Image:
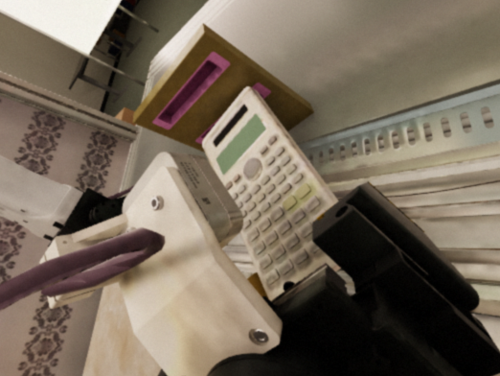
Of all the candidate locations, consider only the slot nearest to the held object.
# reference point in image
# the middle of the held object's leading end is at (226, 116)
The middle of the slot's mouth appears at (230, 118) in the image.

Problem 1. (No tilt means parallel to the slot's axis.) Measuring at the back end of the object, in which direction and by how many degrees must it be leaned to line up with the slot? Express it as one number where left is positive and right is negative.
+13°
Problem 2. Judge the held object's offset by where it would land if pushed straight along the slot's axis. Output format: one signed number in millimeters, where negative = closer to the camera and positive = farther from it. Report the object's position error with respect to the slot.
-14
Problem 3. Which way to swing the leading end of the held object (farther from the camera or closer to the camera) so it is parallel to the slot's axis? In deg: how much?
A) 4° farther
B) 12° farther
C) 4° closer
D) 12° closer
C
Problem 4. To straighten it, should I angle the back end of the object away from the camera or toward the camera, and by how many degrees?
Away from the camera, 4 degrees
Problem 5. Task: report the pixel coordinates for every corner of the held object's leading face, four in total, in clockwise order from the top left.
(245, 85), (253, 90), (209, 143), (201, 140)
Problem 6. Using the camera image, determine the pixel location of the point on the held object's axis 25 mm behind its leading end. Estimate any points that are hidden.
(235, 131)
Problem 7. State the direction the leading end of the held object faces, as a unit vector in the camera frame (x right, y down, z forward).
[-0.33, -0.68, 0.65]
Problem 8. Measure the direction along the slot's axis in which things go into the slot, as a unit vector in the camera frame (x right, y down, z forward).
[-0.12, -0.79, 0.60]
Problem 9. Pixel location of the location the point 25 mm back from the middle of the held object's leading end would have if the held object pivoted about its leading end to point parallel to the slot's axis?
(230, 134)
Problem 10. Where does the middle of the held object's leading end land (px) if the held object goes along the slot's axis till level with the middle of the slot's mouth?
(225, 109)
